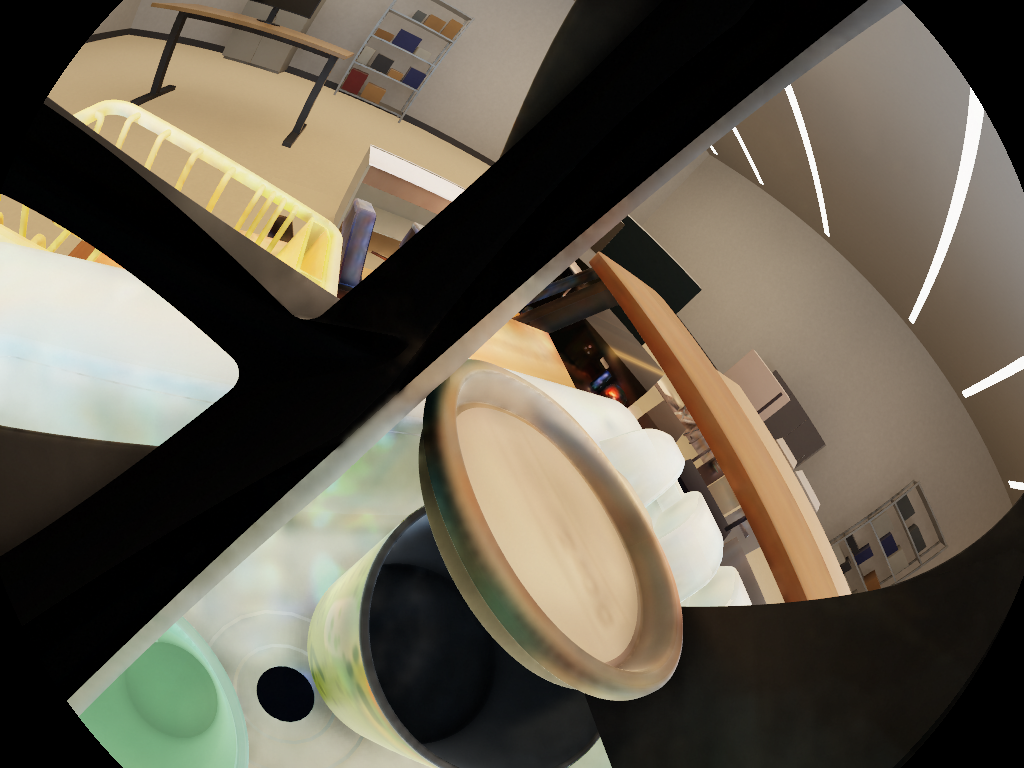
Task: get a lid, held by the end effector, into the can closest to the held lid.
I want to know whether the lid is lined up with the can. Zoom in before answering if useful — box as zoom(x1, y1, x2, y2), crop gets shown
zoom(180, 178, 770, 768)
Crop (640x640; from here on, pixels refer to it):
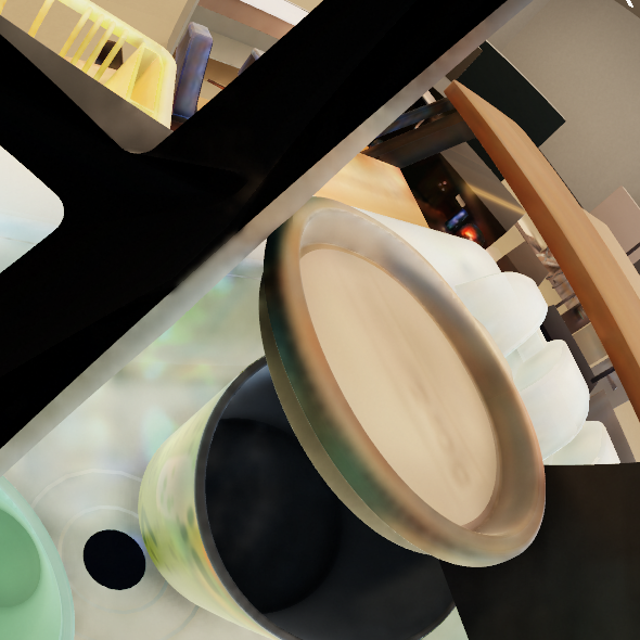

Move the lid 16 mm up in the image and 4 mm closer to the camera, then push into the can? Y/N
No. That move goes the wrong way. Tilt the lid's tail end 4 deg down in the image and 14 deg closer to the camera, pivoting on its leading end. Move the lid 16 mm down in the image and 4 mm closer to the camera. Then guide it straight in.
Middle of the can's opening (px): [370, 491]
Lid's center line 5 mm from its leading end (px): [426, 364]
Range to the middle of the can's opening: 7.7 cm
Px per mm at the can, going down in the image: 5.3
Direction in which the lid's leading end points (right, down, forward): [-0.72, 0.63, 0.31]
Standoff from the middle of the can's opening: 15 mm
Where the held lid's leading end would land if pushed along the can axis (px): [350, 408]
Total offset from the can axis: 17 mm
